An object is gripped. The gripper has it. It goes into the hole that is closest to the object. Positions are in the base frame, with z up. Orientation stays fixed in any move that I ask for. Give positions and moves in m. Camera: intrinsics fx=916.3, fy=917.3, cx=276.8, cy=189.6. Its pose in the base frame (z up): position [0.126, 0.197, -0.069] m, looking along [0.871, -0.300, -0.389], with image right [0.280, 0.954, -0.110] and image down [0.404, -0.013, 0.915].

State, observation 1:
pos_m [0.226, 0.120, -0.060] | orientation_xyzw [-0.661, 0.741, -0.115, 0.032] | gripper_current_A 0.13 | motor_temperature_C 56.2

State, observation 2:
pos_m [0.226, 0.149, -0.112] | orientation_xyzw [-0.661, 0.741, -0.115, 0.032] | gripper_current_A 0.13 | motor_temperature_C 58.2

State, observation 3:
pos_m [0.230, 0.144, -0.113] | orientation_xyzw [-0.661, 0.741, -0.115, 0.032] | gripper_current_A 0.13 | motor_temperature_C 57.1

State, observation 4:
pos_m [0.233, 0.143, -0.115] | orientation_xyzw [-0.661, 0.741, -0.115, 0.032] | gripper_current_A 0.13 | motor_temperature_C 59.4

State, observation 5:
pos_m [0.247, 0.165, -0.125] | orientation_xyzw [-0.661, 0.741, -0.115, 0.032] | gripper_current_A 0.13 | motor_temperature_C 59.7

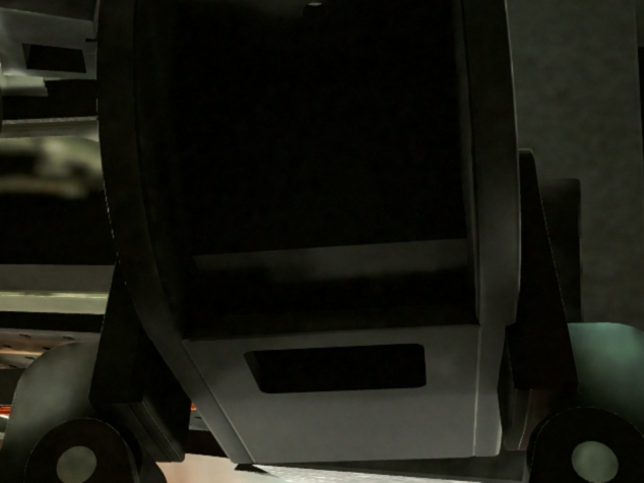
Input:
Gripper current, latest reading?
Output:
0.13 A
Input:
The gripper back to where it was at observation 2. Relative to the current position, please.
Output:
[-0.021, -0.016, 0.013]
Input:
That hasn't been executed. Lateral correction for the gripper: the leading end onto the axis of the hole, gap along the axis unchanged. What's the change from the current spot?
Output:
[0.000, 0.015, -0.016]
